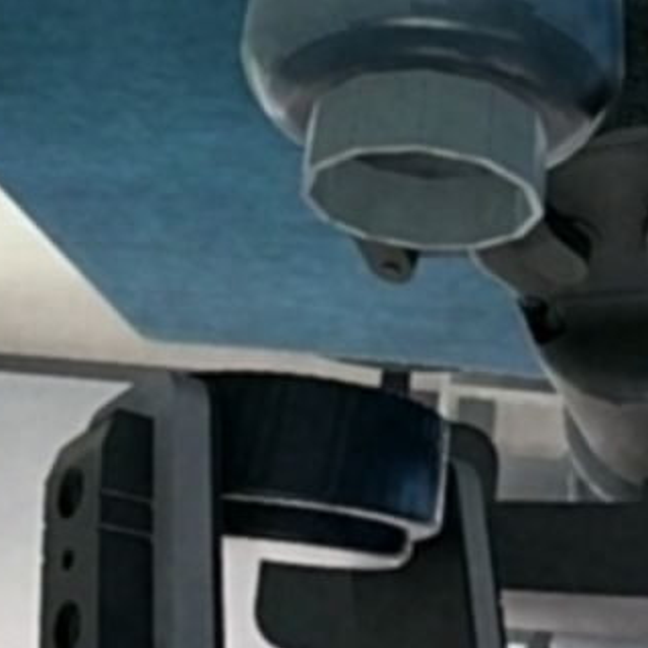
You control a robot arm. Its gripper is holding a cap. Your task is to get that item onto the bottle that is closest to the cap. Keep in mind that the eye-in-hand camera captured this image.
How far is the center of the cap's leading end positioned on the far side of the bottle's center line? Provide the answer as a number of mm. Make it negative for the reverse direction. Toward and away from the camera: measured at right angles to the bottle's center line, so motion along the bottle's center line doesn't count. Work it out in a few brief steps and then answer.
Leading end at (299, 409), bottle at (419, 203)
Gap along the axis ≈ 32.2 mm
Pushed straight on, it lands at (327, 197)
Its miss has a component of 4.9 px further from the camera
Scale that way ≈ 2.77 px/mm
Offset = 4.9 / 2.77 = 1.8 mm
Answer: 1.8
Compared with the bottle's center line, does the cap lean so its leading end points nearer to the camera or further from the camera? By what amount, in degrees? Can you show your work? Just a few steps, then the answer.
If it were straight, the cap would be seen about 78° from end-on
It's seen about 77° from end-on
Its rear end leans 78 - 77 = 1° nearer to the camera, so its leading end points further from the camera
Answer: 1 degree further
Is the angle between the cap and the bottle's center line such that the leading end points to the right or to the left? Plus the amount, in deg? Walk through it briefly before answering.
Leading end at (299, 409)
20 mm back along its center line: (280, 551)
If it were straight, that would be at (282, 552)
The difference has a component of 1.1 px to the left
At about 7.36 px/mm, that's 1.1 / 7.36 = 0.1 mm
Its rear end leans asin(0.1 / 20) = 0° that way
Answer: 0 degrees
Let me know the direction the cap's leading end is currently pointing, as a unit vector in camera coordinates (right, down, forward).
[0.12, -0.97, 0.20]
